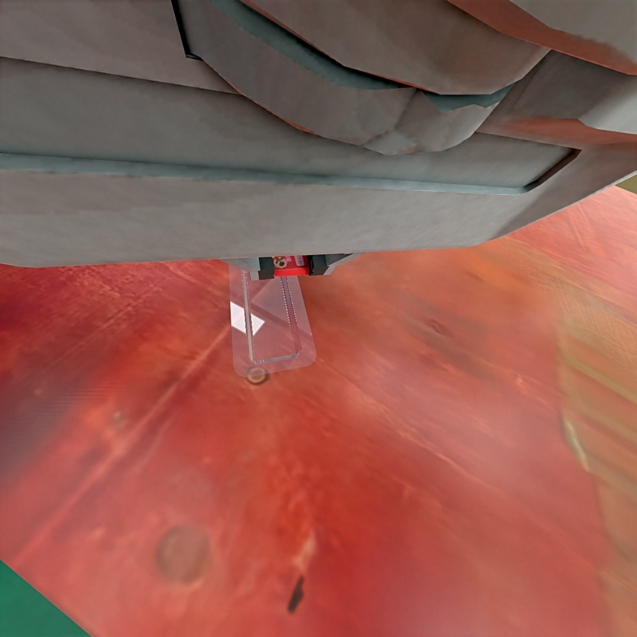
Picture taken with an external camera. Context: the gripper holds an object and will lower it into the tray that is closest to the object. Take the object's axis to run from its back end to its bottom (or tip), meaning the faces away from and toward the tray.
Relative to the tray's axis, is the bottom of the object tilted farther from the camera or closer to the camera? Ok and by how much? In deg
7 degrees farther
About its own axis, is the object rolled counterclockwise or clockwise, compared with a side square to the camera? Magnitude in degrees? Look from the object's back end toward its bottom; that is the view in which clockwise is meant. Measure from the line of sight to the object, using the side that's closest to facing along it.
14 degrees counterclockwise
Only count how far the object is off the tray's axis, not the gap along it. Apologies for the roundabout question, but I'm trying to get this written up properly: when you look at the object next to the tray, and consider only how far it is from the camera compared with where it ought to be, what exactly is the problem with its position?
It's too far from the camera
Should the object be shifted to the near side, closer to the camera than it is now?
Yes
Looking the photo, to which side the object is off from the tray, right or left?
Right
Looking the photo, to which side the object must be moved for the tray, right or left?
Left
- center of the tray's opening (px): (264, 274)
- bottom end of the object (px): (289, 266)
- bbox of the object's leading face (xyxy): [269, 255, 310, 277]
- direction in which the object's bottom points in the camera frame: [-0.20, 0.40, 0.90]
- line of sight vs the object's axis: 38 degrees
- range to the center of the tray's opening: 14.5 cm
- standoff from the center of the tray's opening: 5.4 mm
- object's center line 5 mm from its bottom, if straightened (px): (290, 260)
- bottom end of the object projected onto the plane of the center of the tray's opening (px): (289, 271)
